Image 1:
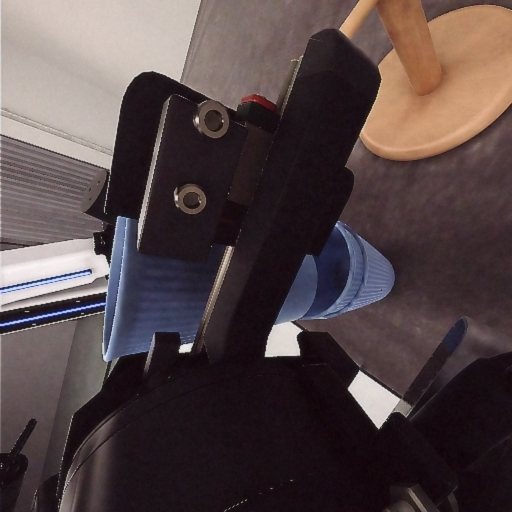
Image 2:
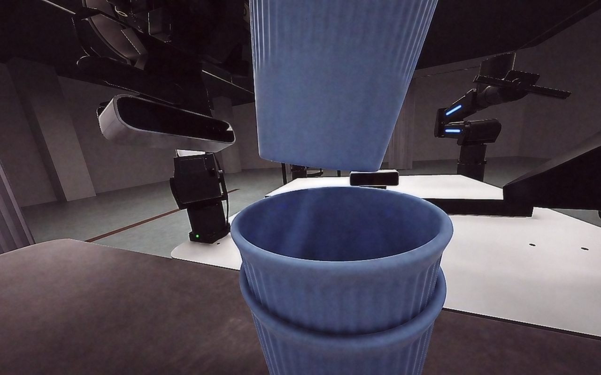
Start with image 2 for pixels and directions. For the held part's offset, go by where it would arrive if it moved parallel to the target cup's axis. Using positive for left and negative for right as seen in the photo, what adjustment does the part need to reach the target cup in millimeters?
-4.7 mm

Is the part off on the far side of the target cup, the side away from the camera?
Yes

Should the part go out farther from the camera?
No

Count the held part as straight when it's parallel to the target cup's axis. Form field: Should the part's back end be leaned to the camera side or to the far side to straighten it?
The back end should be leaned 2° to the camera side.

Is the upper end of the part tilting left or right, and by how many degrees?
Right, 11 degrees

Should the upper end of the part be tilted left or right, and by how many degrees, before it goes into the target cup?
Left, 11 degrees
